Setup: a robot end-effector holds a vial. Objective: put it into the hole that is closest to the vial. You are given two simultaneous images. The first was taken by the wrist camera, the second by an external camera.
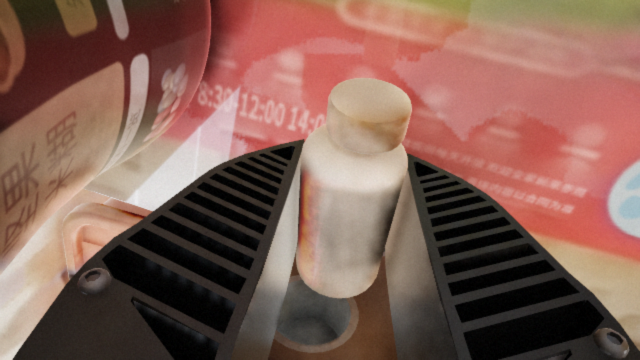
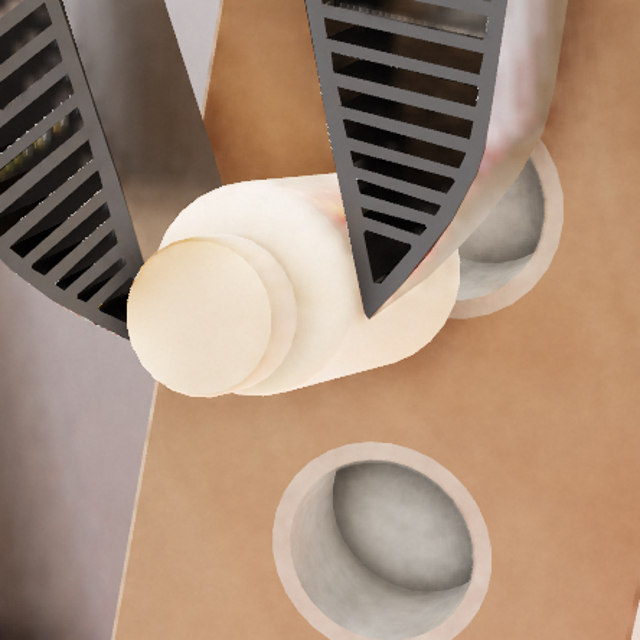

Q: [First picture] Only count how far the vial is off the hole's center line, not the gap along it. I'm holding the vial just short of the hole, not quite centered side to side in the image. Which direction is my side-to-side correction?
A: Leftward.
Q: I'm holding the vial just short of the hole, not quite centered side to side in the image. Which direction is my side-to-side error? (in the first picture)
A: Rightward.
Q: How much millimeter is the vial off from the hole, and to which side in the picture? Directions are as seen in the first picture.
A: 5.0 mm to the right
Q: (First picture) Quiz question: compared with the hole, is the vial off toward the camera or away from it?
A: Away from it
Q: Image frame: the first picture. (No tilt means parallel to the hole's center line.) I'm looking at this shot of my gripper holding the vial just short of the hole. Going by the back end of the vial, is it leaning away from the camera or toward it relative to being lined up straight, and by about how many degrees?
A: Toward the camera, 11.0°
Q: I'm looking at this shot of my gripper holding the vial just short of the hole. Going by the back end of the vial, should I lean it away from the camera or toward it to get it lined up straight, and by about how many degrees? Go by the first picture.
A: Away from the camera, 11.0°
